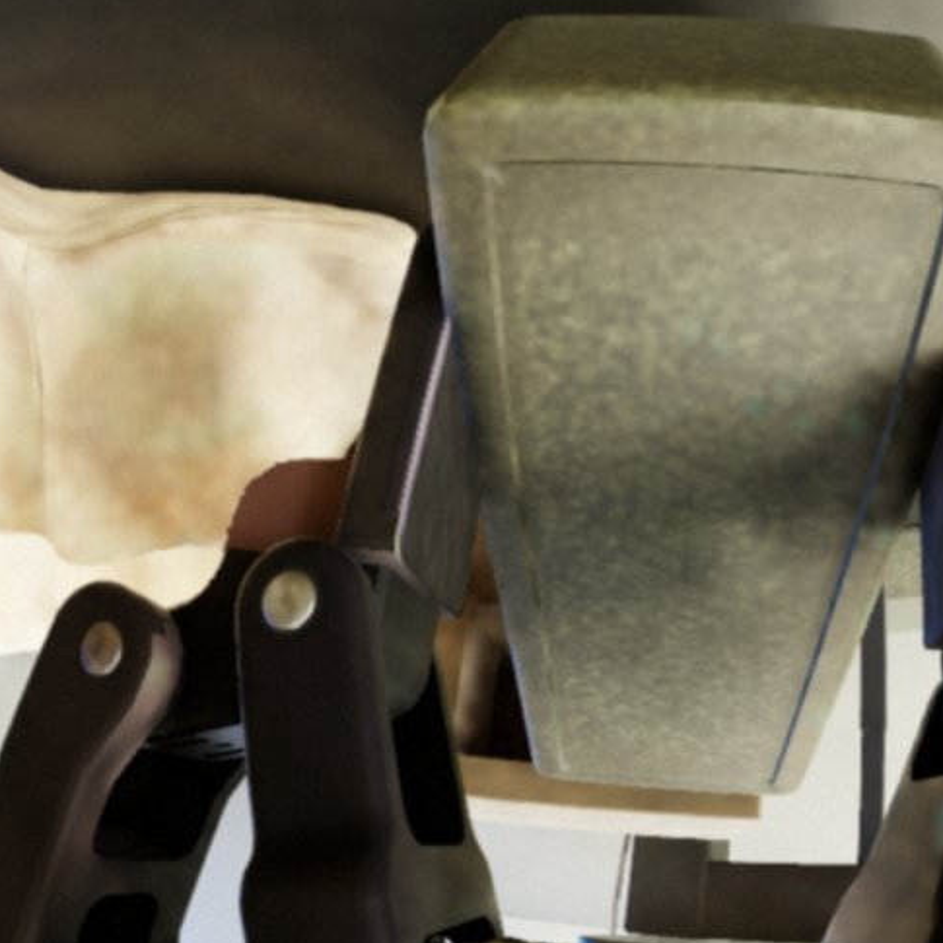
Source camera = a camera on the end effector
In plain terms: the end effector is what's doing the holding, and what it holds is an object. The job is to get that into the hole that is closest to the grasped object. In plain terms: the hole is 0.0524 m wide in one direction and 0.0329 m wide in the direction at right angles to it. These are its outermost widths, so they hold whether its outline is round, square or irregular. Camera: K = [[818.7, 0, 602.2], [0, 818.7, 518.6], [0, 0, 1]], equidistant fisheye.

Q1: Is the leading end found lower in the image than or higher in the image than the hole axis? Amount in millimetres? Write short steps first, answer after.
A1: Leading end at [668, 721], hole at [584, 686]
Gap along the axis ≈ 3.3 mm
Pushed straight in, it lands at [668, 725]
Its miss has a component of 40.2 px down in the image
Scale that way ≈ 4.82 px/mm
Offset = 40.2 / 4.82 = 8.3 mm
So: 8.3 mm lower
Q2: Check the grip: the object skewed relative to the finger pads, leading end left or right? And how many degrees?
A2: 2° left
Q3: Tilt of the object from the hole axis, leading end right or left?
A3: left
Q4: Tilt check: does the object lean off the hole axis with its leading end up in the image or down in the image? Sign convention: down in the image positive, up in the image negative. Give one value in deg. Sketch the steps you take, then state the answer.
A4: Leading end at [668, 721]
50 mm back along its center line: [684, 559]
If it were straight, that would be at [674, 644]
The difference has a component of 89.6 px up in the image
At about 6.63 px/mm, that's 89.6 / 6.63 = 13.5 mm
Its back end leans asin(13.5 / 50) = 16° that way, so its leading end points down in the image
So: 16
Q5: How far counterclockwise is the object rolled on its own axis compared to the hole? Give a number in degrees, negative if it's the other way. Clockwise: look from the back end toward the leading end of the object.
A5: -1
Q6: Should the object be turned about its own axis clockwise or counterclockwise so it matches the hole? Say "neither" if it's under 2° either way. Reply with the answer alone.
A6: neither
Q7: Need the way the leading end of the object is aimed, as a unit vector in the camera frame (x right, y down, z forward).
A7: [0.02, 0.67, 0.74]
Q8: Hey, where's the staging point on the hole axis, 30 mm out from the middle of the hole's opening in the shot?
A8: [569, 641]
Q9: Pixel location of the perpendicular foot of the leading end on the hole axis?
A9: [582, 682]
